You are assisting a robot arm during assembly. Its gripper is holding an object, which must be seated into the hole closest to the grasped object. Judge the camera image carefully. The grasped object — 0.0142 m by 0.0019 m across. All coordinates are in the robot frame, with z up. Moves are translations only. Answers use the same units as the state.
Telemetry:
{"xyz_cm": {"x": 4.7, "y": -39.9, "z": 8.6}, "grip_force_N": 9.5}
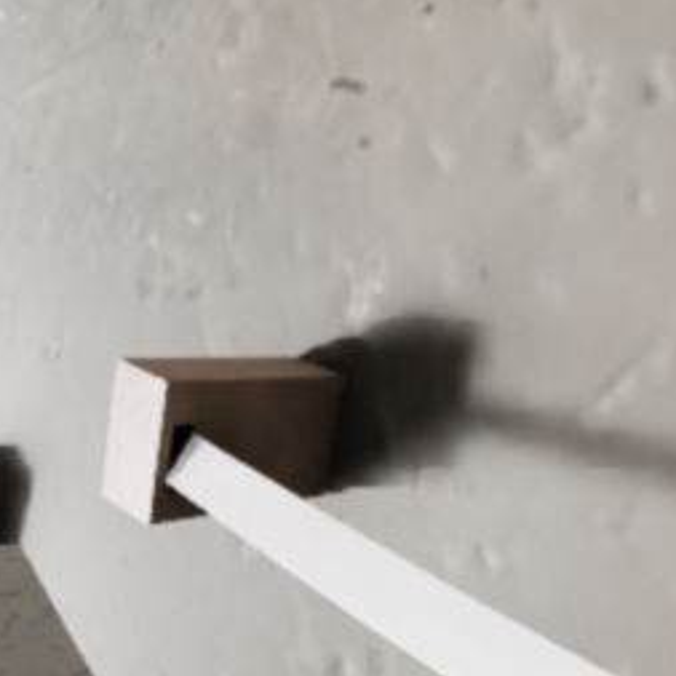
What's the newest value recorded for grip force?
9.5 N
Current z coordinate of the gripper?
8.6
